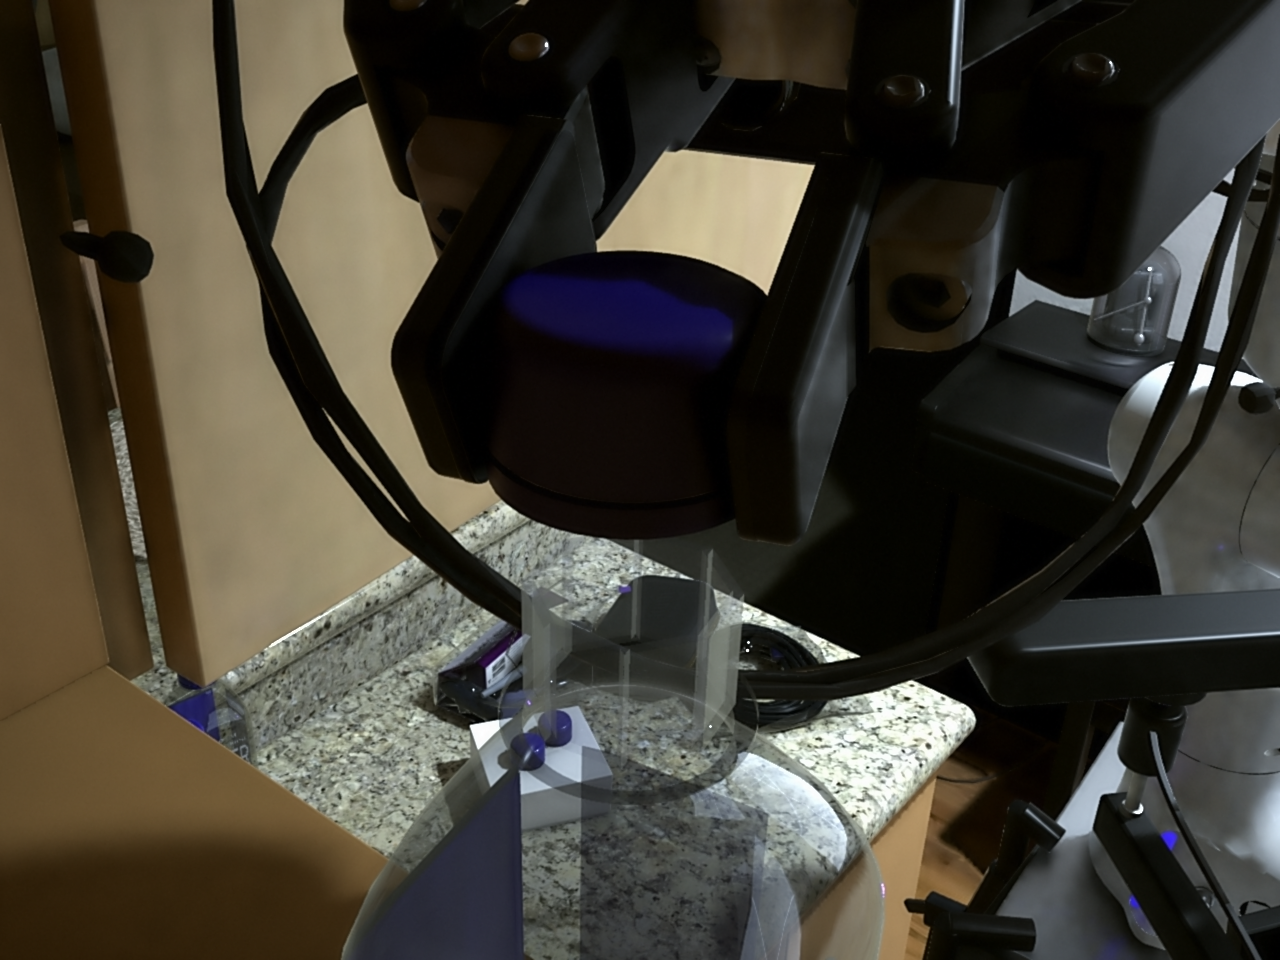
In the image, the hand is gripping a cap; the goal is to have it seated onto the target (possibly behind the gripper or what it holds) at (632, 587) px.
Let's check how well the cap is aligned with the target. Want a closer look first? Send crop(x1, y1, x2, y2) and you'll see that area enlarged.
crop(330, 160, 970, 800)
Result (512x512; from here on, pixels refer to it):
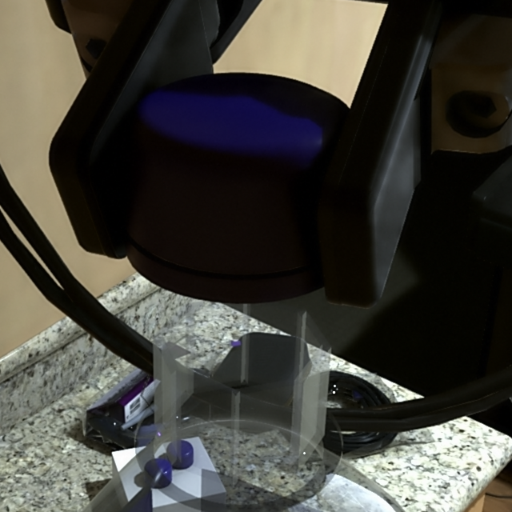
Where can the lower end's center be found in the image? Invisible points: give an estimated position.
(239, 244)
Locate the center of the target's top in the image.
(241, 341)
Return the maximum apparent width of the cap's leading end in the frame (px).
228
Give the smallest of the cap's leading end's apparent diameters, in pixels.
110
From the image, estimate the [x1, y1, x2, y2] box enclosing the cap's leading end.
[125, 193, 353, 304]
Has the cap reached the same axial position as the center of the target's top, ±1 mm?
No
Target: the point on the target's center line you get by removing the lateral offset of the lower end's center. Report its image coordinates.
(244, 237)
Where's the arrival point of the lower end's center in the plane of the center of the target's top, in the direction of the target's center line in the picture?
(236, 349)
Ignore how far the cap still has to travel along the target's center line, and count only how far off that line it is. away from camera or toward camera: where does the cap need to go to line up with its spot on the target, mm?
away from camera, 1.9 mm
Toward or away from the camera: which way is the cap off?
Toward the camera
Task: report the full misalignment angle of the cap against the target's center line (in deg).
1.2
